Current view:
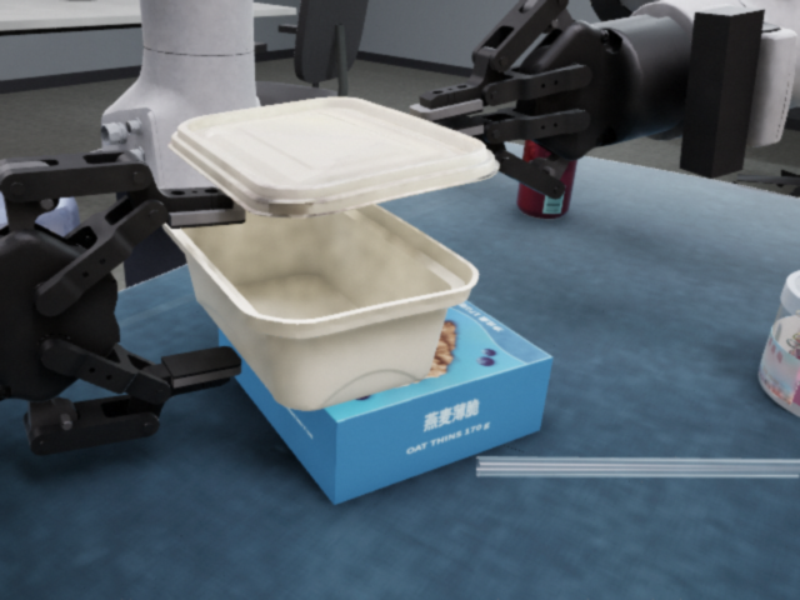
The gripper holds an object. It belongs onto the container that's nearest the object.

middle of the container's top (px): [307, 236]
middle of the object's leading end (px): [321, 154]
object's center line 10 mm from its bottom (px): [319, 135]
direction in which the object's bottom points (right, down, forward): [0.04, 0.89, 0.45]
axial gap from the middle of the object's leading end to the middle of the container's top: 38.9 mm
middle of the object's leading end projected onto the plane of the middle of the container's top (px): [320, 222]
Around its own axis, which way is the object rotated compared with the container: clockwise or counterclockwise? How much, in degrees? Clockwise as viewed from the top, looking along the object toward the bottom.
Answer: clockwise, 2°
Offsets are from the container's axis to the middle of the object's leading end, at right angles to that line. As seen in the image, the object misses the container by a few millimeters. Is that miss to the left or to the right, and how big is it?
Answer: To the right, 7.0 mm
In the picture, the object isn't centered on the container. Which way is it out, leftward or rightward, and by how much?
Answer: Rightward, 7.0 mm
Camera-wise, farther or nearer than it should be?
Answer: Farther
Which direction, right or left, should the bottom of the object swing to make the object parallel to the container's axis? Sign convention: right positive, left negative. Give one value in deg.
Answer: -6
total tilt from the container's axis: 6°
